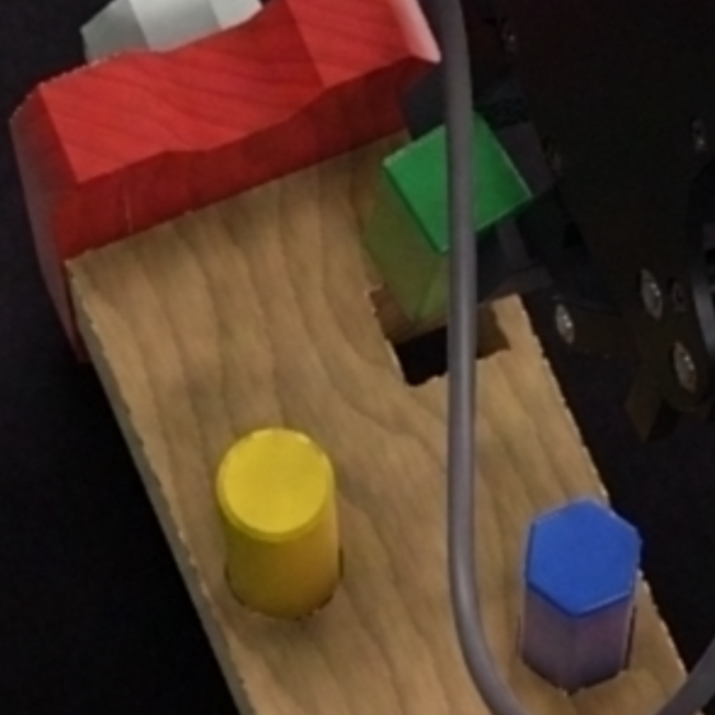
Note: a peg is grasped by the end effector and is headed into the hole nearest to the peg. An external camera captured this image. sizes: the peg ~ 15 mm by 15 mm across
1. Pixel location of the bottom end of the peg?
(430, 257)
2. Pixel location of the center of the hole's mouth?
(437, 319)
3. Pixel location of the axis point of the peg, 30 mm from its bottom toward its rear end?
(444, 216)
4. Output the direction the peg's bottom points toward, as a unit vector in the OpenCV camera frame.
[-0.08, 0.15, 0.99]
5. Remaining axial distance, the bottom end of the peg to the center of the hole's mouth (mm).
6.4 mm
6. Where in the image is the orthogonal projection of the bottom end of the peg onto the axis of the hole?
(438, 305)
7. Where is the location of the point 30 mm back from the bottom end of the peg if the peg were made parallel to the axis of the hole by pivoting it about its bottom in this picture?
(432, 185)
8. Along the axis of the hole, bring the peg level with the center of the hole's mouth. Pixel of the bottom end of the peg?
(429, 271)
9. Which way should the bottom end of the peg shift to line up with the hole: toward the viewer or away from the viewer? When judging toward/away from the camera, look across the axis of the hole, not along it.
Toward
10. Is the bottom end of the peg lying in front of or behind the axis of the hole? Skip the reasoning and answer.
Behind
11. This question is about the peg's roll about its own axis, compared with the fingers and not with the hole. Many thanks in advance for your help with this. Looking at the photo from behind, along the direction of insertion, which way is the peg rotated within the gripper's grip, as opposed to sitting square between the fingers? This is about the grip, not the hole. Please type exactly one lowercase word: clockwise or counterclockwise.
counterclockwise
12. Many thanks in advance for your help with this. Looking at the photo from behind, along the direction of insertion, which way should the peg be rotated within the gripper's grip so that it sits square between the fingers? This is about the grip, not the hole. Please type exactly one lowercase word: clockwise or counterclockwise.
clockwise
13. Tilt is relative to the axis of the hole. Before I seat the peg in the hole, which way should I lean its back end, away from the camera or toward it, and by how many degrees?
Away from the camera, by 8 degrees.
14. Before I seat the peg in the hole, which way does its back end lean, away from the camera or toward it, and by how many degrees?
Toward the camera, by 8 degrees.
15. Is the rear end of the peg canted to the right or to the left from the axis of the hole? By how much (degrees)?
Right, 4°
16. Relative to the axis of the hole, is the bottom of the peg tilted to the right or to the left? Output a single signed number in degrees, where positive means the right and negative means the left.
-4
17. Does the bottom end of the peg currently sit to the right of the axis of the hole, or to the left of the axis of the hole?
Left
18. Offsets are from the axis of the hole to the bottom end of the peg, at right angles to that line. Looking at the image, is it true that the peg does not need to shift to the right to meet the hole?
No
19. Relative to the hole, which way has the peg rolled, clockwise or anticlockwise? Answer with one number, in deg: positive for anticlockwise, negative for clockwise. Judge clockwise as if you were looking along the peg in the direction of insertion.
+10
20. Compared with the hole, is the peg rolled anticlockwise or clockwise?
Anticlockwise
